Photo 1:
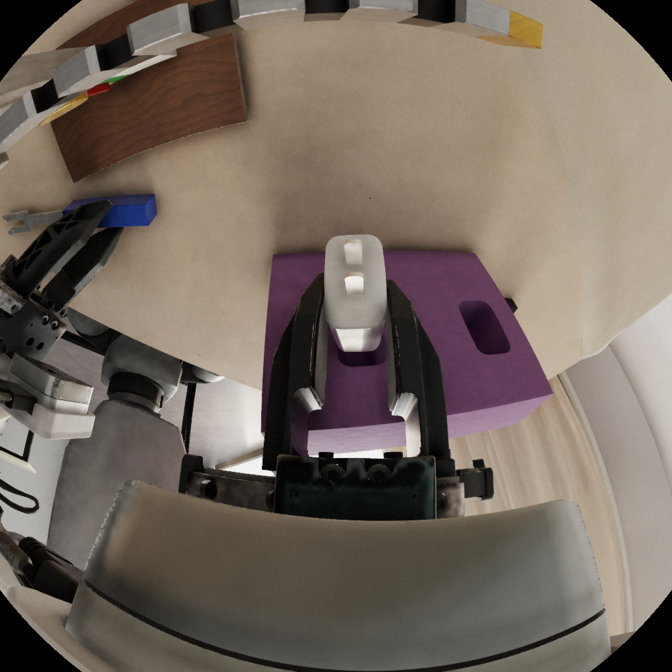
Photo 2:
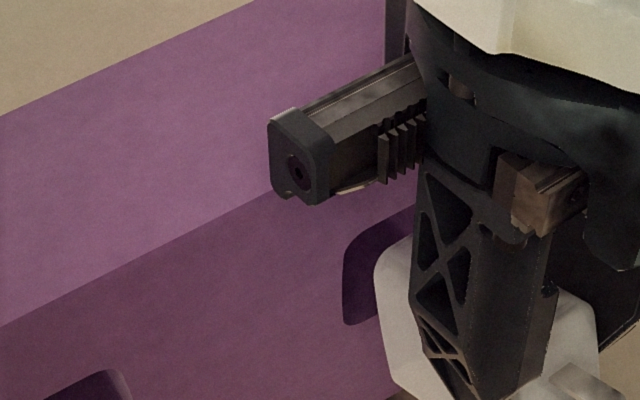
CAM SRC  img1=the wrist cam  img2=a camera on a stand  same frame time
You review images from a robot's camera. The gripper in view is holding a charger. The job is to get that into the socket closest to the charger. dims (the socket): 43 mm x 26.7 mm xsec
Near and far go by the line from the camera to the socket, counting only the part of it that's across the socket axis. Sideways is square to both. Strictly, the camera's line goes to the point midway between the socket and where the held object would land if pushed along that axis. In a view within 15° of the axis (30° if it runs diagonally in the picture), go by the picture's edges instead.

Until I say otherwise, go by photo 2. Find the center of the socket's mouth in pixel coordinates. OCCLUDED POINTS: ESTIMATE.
[390, 264]

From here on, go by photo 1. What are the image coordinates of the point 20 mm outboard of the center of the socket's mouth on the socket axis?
[362, 307]

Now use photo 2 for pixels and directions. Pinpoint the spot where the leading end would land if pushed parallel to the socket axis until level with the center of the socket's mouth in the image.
[394, 270]

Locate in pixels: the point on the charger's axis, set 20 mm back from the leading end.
[478, 341]

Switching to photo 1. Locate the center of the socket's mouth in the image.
[359, 332]

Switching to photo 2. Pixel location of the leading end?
[418, 303]

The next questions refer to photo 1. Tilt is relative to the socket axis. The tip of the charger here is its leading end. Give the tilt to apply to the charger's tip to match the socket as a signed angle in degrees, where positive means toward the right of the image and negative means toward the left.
-3°

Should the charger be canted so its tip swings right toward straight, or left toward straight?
Left

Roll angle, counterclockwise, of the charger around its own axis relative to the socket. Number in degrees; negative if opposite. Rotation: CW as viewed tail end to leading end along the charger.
-6

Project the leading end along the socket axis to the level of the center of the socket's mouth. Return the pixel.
[355, 327]

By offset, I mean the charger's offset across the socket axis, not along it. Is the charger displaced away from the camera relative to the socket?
Yes

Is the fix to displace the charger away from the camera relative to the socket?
No

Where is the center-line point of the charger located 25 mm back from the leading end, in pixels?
[356, 296]

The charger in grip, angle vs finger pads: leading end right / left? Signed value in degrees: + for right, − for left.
0

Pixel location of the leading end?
[357, 314]

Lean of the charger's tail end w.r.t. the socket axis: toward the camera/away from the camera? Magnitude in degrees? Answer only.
toward, 25 deg

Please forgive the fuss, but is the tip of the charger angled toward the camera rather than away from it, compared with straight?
No
